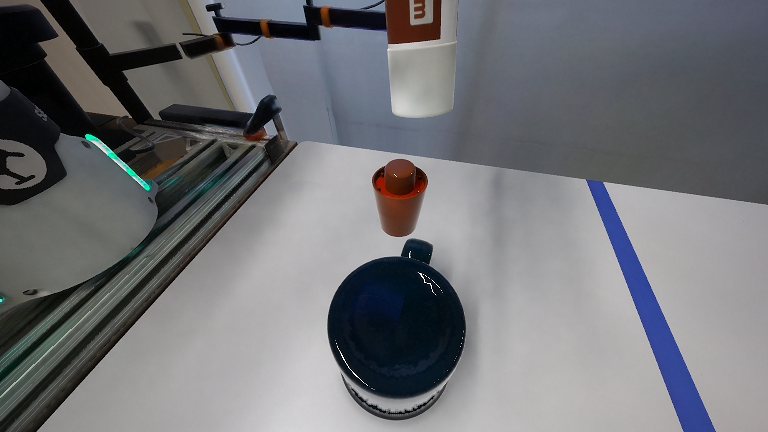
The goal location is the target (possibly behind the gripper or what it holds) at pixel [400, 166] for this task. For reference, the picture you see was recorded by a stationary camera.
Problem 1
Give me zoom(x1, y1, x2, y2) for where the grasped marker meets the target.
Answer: zoom(300, 0, 600, 300)
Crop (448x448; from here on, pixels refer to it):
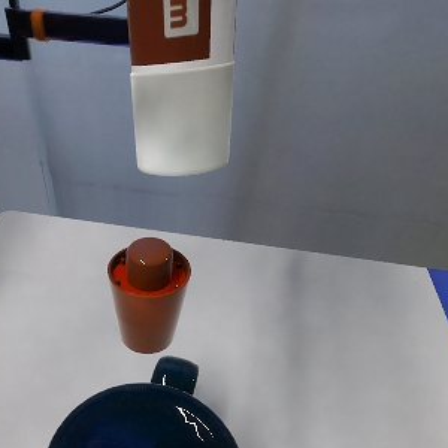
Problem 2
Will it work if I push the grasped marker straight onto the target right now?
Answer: Not yet. Tilt the grasped marker's rear end 6° to the right and 11° toward the viewer, pivoting on its bottom. Shift the grasped marker 5.6 mm to the left and 7.5 mm toward the viewer. Then guide it straight on.
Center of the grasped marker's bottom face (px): (182, 163)
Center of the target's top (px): (149, 248)
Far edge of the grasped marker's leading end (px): (182, 152)
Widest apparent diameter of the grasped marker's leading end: 91 px
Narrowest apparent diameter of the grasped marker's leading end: 24 px
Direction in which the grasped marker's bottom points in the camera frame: [0.10, 0.80, 0.59]
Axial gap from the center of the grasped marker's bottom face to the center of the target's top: 15.4 mm
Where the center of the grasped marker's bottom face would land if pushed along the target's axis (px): (176, 230)
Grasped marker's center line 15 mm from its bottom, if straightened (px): (190, 75)
